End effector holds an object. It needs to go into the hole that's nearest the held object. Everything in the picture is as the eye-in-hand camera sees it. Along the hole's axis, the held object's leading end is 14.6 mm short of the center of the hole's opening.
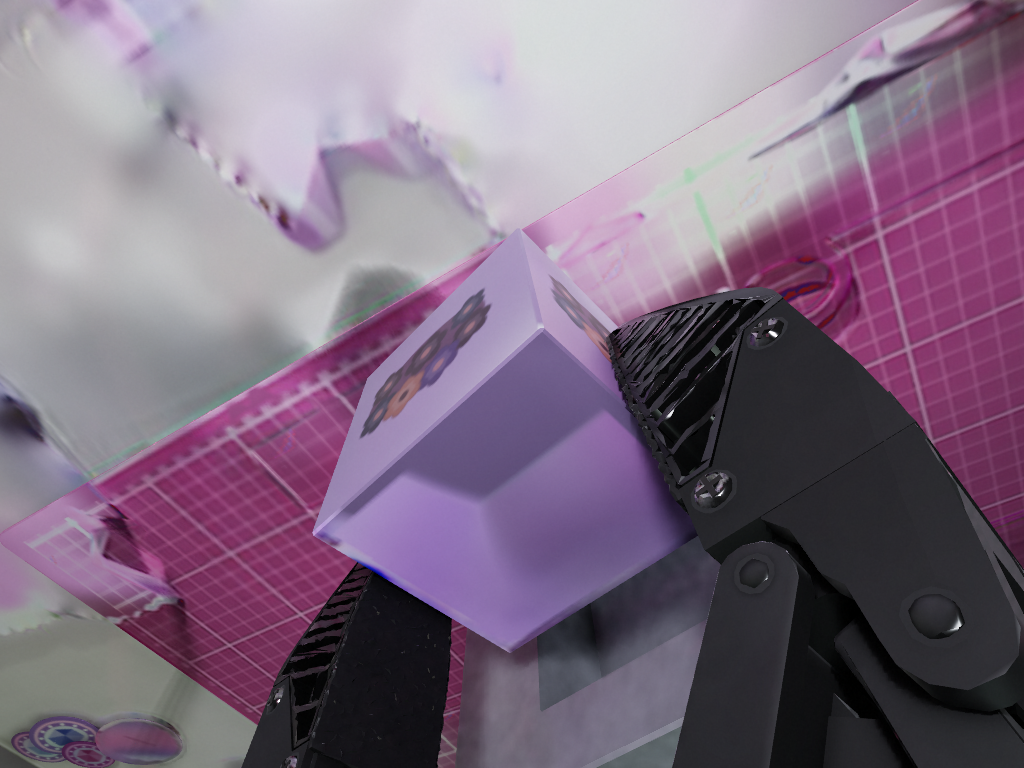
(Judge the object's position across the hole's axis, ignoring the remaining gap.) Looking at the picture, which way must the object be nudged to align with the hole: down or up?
Down

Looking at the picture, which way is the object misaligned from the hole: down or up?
Up

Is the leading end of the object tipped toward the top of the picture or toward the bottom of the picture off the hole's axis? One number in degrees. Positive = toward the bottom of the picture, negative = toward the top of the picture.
-1

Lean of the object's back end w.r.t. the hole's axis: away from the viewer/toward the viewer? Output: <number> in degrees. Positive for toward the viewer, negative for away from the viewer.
3

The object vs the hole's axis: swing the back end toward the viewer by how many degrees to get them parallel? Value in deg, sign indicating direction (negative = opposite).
-3

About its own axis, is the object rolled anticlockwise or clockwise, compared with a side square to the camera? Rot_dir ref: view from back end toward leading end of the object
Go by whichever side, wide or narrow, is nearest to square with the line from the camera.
Clockwise

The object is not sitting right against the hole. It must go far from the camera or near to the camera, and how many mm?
Near to the camera, by 4.8 mm.

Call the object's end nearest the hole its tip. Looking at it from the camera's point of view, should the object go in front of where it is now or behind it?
front

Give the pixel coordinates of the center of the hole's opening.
(627, 535)

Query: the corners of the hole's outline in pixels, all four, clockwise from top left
(531, 517), (696, 395), (799, 567), (540, 712)

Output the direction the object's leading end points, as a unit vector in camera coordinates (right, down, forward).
[0.70, 0.59, 0.40]

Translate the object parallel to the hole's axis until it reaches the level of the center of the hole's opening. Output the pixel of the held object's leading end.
(624, 521)

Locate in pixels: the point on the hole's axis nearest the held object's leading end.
(594, 507)

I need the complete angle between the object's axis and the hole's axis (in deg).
4
